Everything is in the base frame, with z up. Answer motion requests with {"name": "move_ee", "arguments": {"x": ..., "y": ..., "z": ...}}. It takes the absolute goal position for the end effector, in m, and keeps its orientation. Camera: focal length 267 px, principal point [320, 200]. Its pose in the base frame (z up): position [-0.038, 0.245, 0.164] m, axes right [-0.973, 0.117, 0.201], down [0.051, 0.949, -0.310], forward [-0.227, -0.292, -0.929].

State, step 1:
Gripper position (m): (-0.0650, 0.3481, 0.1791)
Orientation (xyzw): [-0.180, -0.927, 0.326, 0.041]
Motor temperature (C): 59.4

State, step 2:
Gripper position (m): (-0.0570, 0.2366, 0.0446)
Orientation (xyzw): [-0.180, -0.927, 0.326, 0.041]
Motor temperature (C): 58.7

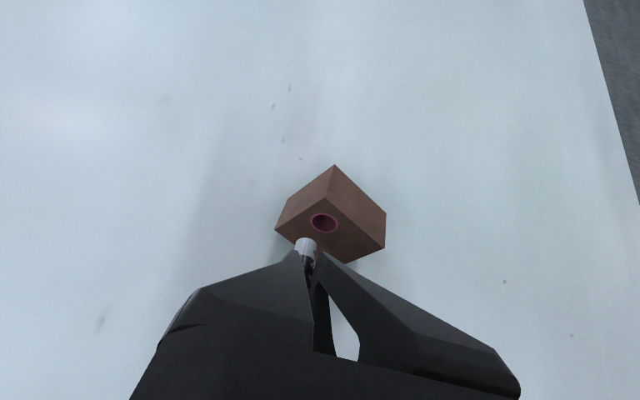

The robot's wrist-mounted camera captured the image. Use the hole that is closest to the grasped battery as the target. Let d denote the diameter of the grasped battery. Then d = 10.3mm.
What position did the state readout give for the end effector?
(-0.0570, 0.2366, 0.0446)

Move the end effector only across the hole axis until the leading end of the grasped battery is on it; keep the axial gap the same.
{"name": "move_ee", "arguments": {"x": -0.0622, "y": 0.2377, "z": 0.0474}}
